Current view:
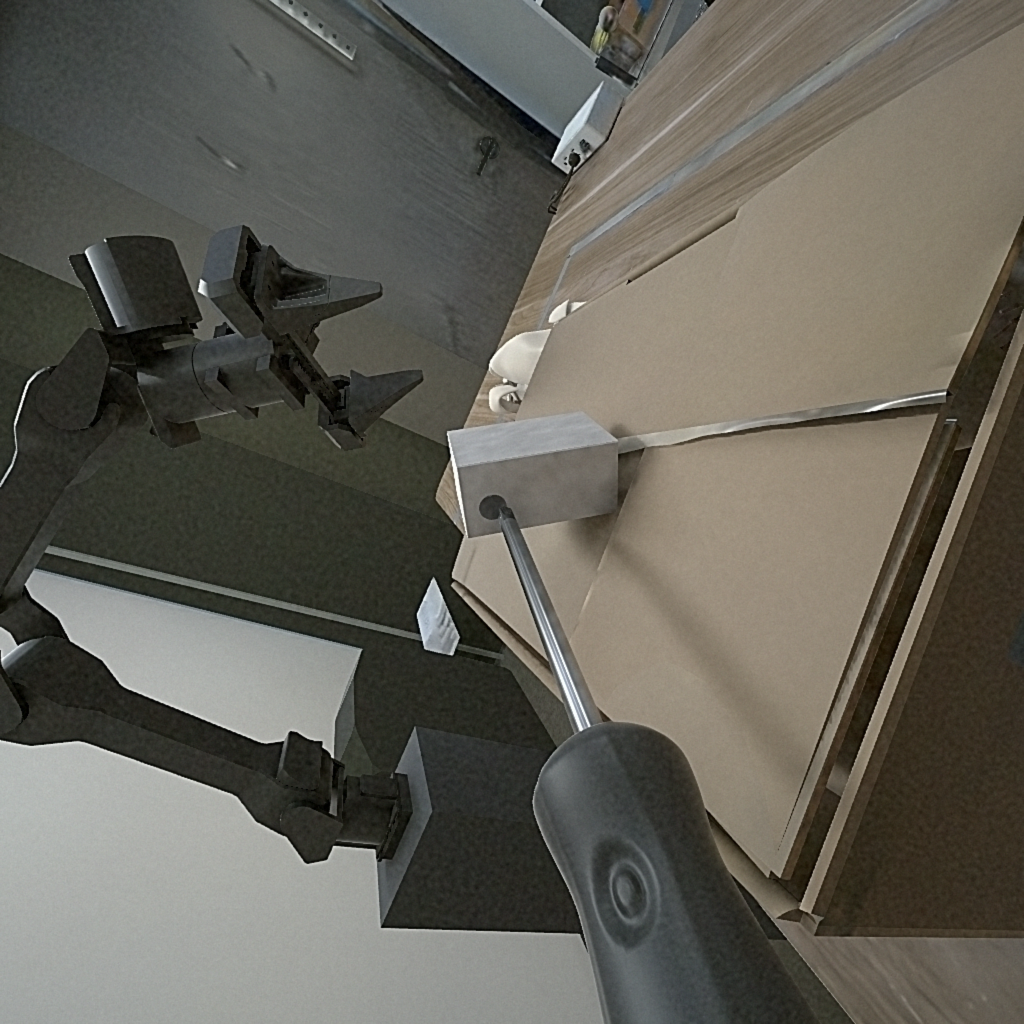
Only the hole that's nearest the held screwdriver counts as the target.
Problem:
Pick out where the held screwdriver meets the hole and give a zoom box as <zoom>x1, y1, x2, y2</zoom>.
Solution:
<zoom>440, 460, 540, 560</zoom>
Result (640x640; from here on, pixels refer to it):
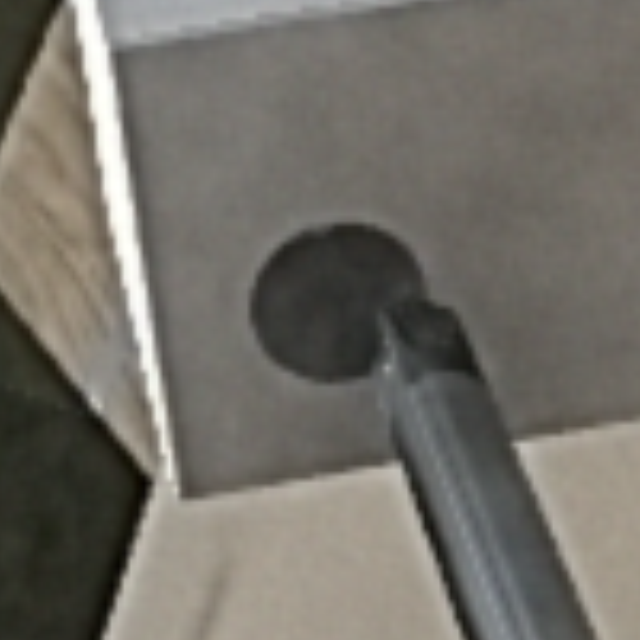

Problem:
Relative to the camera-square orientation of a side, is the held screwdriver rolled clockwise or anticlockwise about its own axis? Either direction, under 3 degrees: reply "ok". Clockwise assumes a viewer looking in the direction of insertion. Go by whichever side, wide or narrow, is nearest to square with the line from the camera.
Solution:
clockwise
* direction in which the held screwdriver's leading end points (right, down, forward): [-0.19, -0.44, 0.88]
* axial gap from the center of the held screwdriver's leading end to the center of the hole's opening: 3.0 mm
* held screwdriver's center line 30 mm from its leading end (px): [502, 572]
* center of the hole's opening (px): [338, 303]
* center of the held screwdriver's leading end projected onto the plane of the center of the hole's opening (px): [390, 284]

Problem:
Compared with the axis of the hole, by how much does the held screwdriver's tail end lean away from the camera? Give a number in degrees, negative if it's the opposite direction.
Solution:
0
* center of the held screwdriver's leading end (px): [399, 306]
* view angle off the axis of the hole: 28 degrees
